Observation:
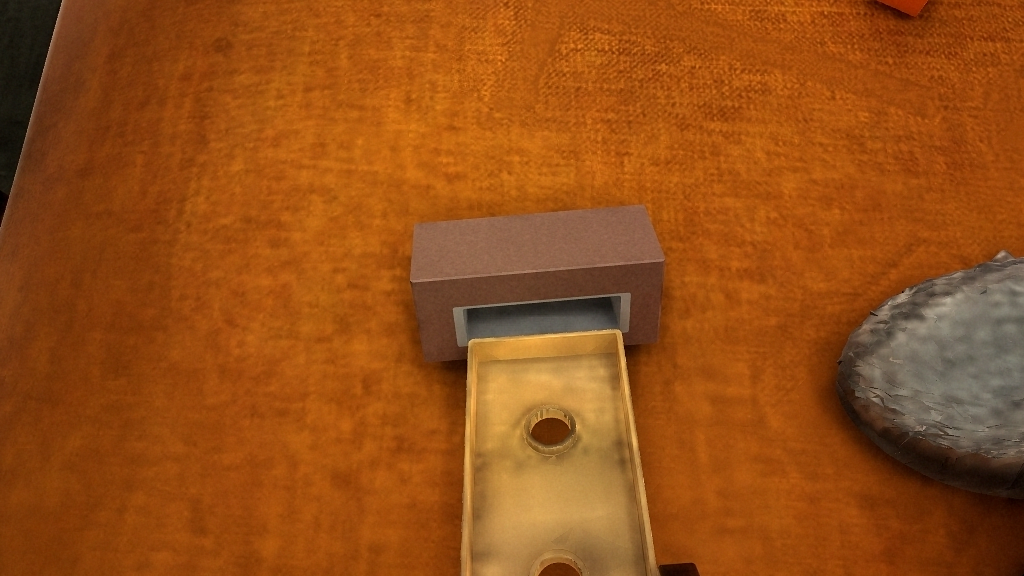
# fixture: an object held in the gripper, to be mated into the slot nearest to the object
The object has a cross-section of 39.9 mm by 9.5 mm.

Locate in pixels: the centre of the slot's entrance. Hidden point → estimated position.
(542, 320)
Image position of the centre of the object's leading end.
(545, 345)
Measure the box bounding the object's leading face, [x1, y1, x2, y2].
[468, 327, 621, 361]
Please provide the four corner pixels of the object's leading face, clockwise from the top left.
(468, 338), (621, 327), (620, 351), (472, 361)
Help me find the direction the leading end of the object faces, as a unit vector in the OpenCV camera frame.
[-0.01, -0.71, 0.70]
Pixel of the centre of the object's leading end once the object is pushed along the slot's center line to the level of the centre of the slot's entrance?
(541, 319)
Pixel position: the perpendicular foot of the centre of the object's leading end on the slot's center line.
(546, 346)
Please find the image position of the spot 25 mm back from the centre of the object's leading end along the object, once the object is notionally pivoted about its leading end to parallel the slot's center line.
(555, 416)
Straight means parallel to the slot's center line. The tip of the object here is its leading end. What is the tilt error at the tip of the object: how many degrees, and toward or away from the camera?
6.8° toward the camera
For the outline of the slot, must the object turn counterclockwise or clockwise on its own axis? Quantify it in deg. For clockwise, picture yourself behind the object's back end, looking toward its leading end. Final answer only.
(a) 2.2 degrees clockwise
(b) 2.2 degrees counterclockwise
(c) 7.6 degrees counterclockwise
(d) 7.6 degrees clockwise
a
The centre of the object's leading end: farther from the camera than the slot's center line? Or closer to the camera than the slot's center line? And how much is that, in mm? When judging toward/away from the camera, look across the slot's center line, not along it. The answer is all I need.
0.4 mm closer
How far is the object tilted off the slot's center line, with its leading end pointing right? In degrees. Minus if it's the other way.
4.0
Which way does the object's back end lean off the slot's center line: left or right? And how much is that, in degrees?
4.0 degrees left
